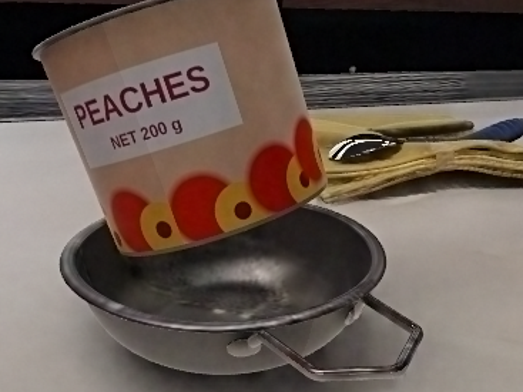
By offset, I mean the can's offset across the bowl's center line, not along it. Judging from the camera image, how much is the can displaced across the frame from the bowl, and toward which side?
0.9 mm toward the left
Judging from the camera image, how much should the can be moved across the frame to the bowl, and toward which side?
0.9 mm toward the right
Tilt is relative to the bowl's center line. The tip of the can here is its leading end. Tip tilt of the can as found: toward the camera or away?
As found, the tip is tilted 10° toward the camera.
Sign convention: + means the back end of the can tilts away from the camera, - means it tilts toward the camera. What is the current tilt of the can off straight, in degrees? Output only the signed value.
+10
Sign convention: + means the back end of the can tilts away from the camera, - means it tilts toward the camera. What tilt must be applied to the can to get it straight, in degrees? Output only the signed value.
-10
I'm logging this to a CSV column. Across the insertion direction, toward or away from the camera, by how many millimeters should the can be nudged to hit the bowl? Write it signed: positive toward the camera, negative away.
-7.0
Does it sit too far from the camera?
No.
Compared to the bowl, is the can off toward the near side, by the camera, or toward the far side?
Toward the near side, 7.0 mm.
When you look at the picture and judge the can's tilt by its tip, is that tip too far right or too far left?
The tip is too far right.
